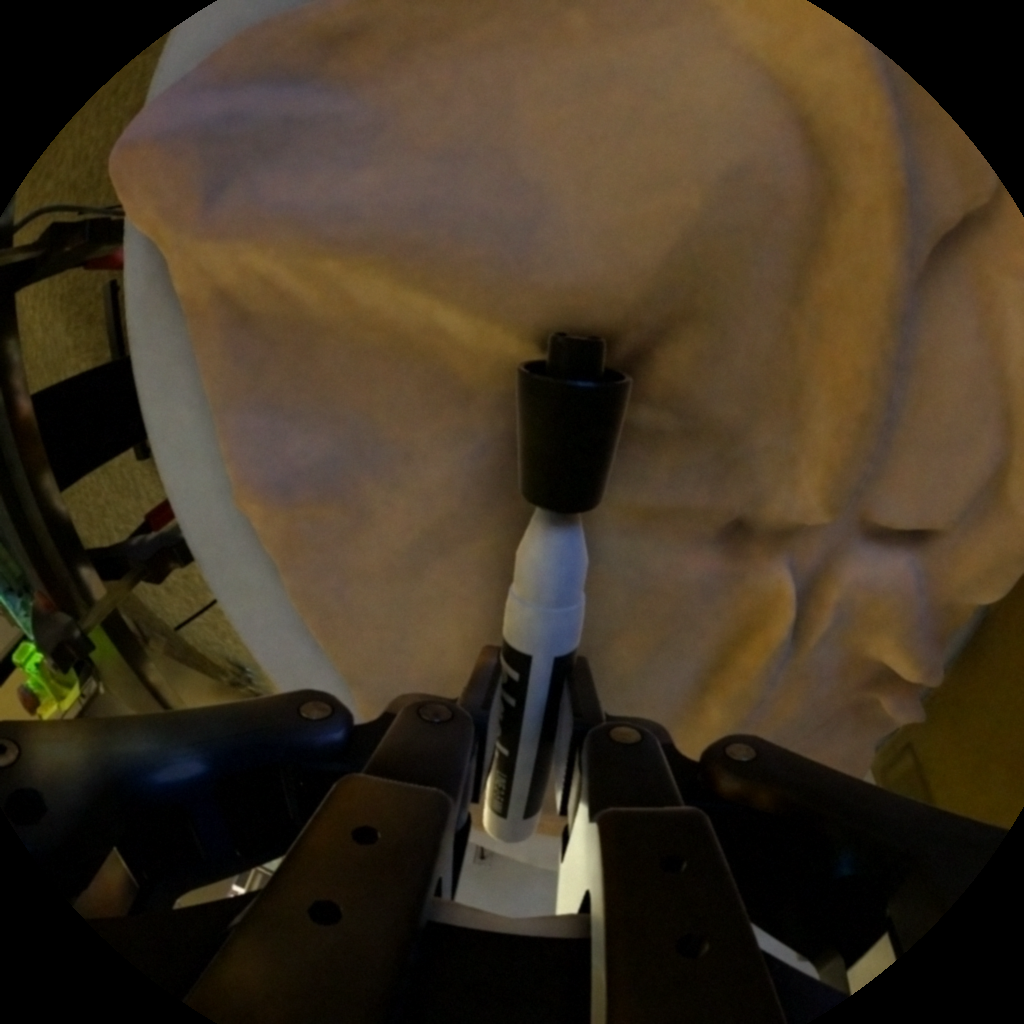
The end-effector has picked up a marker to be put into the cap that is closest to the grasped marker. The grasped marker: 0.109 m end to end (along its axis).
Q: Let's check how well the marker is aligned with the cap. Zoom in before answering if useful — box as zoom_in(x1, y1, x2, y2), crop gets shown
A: zoom_in(420, 450, 720, 750)
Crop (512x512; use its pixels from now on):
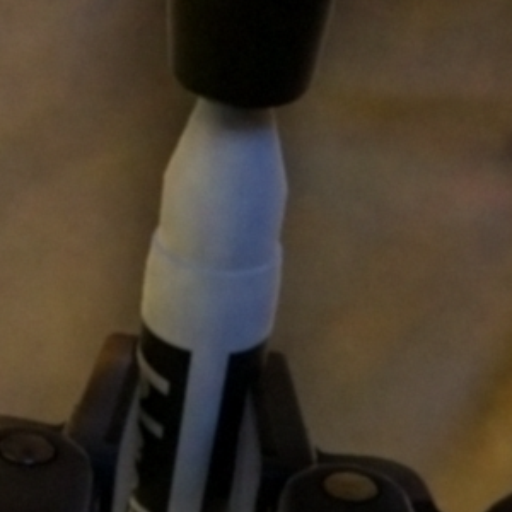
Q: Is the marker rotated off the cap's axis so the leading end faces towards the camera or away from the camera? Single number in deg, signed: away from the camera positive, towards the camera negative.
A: 15
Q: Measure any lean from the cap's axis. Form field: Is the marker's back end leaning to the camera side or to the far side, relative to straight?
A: The back end leans 15° to the camera side.
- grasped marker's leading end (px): x=236, y=99
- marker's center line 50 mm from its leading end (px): x=188, y=435
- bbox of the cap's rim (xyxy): [174, 42, 307, 106]
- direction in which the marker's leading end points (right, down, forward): [0.09, -0.96, -0.28]
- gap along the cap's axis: 3.5 mm
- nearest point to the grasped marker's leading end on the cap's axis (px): x=237, y=99
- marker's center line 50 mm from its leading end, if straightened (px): x=198, y=374
